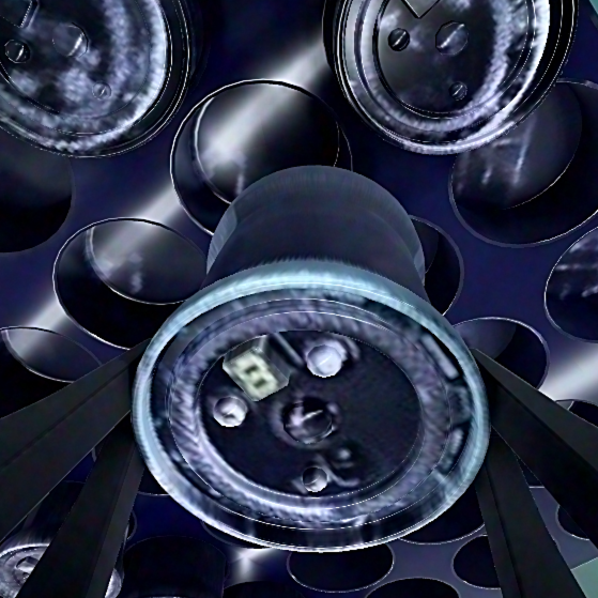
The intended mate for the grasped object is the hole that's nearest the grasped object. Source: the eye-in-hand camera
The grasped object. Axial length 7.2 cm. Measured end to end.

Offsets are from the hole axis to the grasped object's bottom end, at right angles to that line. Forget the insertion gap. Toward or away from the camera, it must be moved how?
Toward the camera

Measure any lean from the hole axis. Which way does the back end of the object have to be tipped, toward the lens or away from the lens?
Away from the lens

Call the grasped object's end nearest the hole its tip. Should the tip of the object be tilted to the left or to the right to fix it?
The tip should be tilted to the left.

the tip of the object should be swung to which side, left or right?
left

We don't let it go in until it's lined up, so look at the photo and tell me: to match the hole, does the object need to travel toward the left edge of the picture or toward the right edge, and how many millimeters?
Toward the left edge, 19.1 mm

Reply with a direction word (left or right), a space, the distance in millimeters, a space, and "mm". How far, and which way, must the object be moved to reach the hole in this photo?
left 19.1 mm
